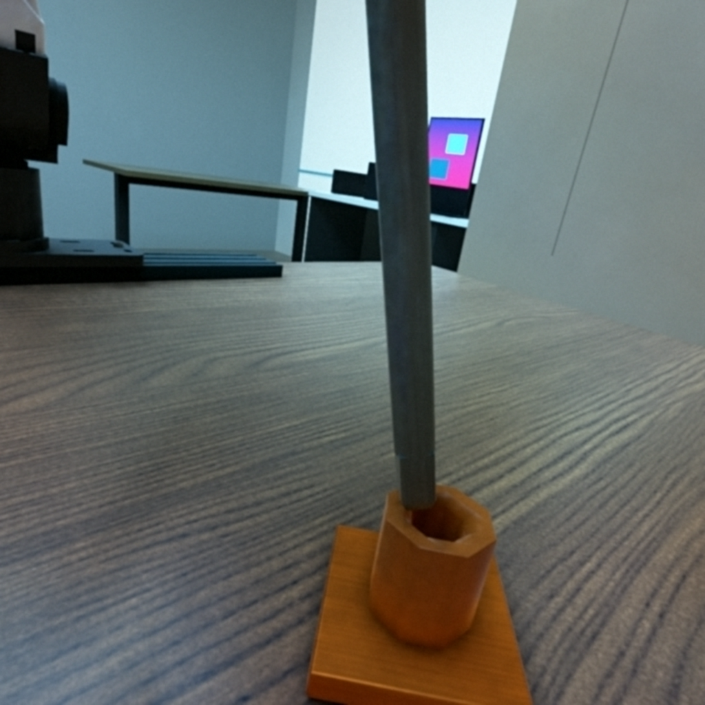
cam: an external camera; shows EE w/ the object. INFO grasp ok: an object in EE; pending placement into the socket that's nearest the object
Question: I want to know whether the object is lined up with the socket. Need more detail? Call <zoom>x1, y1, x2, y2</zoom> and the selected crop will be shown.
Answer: <zoom>270, 380, 490, 600</zoom>
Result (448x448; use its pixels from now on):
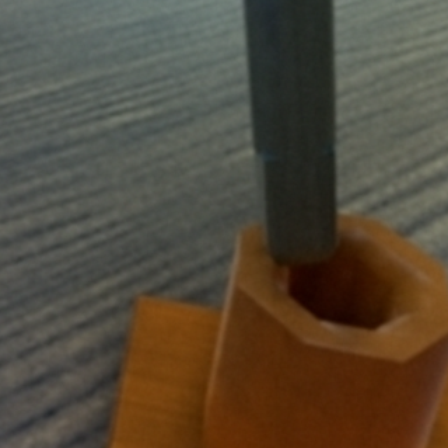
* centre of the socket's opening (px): (345, 274)
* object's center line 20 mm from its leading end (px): (291, 103)
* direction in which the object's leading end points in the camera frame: [0.09, 0.91, 0.40]
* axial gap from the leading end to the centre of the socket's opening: 3 mm
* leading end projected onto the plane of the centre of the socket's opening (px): (292, 271)

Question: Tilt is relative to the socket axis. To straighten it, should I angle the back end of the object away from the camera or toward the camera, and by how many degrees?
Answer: Away from the camera, 8 degrees

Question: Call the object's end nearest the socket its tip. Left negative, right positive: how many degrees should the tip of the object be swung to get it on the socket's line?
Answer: -11°

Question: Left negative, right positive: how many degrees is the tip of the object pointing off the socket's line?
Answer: 11°

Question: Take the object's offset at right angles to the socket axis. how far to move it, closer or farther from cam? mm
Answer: farther, 3 mm

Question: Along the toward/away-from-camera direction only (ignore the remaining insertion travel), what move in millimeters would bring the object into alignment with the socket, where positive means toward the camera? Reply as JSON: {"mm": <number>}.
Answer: {"mm": -3}

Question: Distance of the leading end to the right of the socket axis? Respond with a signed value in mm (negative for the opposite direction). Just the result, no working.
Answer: -6

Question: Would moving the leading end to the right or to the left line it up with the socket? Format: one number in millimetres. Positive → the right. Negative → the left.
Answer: +6

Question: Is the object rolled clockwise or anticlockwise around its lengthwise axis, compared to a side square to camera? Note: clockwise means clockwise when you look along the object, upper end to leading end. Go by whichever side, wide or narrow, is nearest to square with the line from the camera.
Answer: anticlockwise
